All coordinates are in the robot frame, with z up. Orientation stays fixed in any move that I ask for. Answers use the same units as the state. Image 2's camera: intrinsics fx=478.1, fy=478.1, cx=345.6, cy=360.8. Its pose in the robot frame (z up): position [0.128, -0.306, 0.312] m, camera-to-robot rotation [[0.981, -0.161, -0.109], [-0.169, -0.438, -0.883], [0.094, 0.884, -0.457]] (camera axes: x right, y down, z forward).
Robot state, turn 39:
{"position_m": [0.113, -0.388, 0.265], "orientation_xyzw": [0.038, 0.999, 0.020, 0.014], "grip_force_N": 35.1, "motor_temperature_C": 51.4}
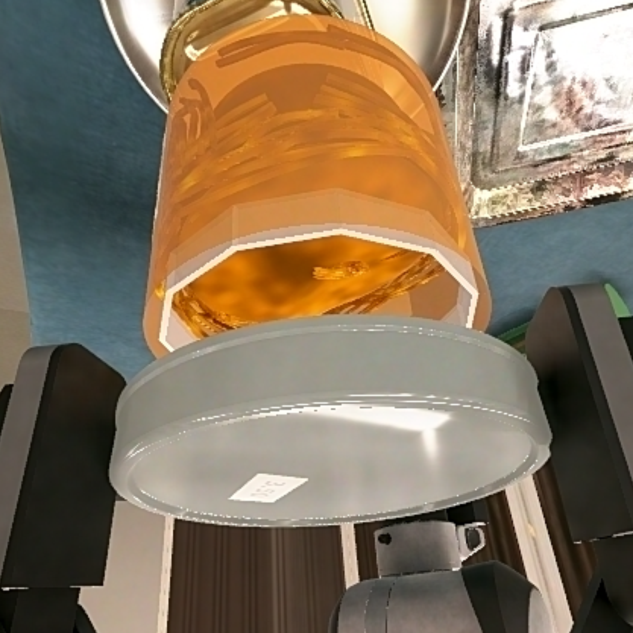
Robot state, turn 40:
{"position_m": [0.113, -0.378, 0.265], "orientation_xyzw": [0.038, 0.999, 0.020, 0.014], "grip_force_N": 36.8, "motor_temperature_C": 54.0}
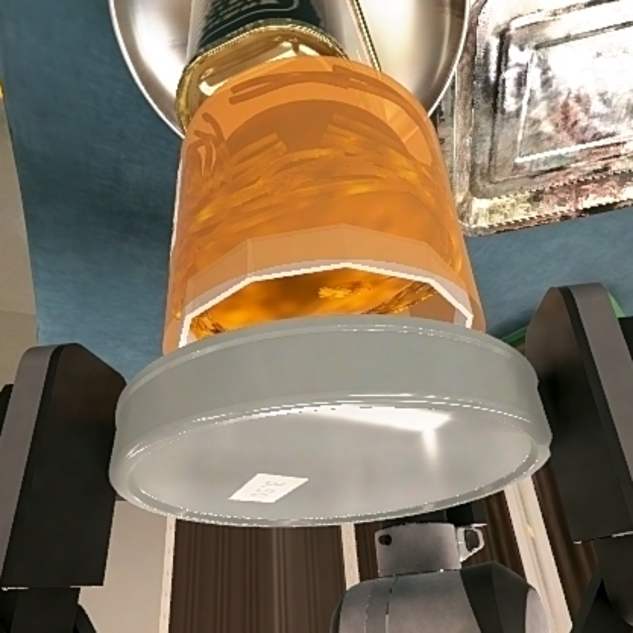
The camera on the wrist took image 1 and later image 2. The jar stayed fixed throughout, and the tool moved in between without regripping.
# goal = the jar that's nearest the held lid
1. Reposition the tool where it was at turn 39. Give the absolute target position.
[0.113, -0.388, 0.265]
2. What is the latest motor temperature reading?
54.0 C
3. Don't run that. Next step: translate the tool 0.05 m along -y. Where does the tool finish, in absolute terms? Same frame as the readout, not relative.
[0.113, -0.428, 0.265]
